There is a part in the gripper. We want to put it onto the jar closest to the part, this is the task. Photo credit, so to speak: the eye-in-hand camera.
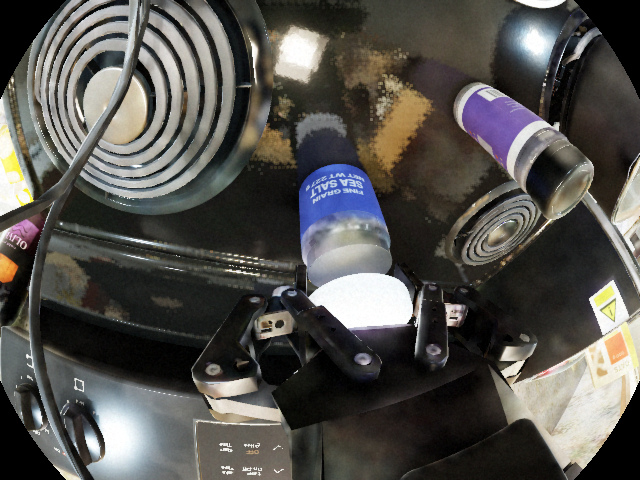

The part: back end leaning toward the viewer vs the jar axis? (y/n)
yes
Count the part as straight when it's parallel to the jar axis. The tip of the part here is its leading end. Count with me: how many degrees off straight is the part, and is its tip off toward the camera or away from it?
11 degrees, away from the camera.
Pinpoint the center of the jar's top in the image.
(350,271)
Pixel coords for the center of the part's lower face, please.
(357,308)
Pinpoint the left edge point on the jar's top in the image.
(308,279)
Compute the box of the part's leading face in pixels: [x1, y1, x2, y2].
[304, 272, 408, 333]
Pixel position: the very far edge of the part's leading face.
(361,331)
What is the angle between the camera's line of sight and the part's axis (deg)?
57°
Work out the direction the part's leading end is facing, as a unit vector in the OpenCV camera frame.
[-0.05, -0.64, 0.77]
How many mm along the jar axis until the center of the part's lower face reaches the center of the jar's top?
27 mm
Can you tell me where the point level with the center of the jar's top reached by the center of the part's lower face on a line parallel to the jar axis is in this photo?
(350,271)
